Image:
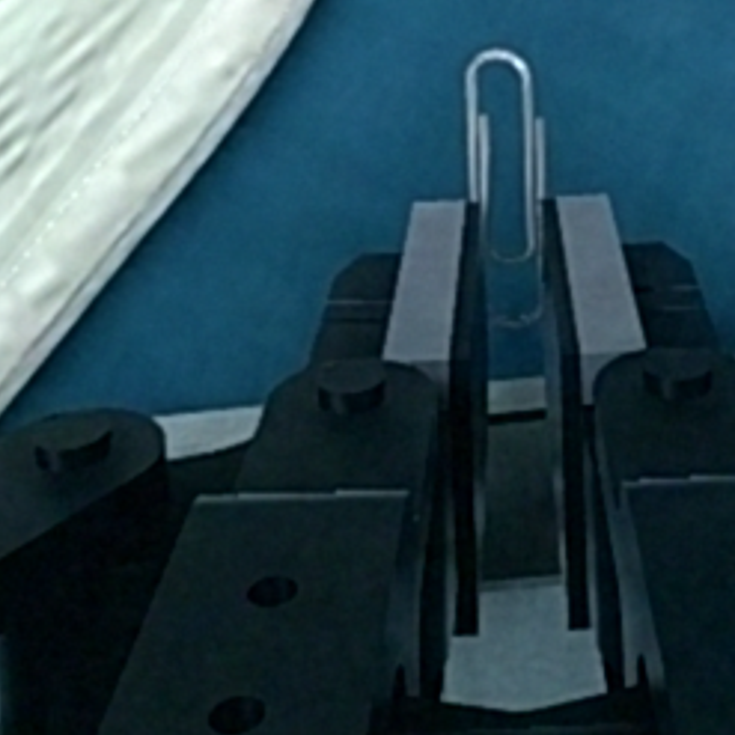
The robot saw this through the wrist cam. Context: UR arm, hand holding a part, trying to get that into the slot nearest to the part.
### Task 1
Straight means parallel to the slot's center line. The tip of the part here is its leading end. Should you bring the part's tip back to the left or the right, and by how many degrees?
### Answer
The right, 8°
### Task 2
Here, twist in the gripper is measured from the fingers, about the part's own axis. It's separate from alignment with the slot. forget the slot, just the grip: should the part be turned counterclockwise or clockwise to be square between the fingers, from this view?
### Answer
counterclockwise
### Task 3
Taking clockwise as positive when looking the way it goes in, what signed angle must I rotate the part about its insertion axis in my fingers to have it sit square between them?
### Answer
-17°
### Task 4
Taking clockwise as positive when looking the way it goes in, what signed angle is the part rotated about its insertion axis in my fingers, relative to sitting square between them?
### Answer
17°
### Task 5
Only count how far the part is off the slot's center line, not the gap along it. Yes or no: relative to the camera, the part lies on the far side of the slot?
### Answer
No
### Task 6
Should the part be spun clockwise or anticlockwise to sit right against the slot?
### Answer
anticlockwise
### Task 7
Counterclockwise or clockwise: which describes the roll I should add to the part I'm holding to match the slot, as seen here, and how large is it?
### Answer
Counterclockwise, 9°.
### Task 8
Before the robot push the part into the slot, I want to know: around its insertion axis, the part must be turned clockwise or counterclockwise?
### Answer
Counterclockwise
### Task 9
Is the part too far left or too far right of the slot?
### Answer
right
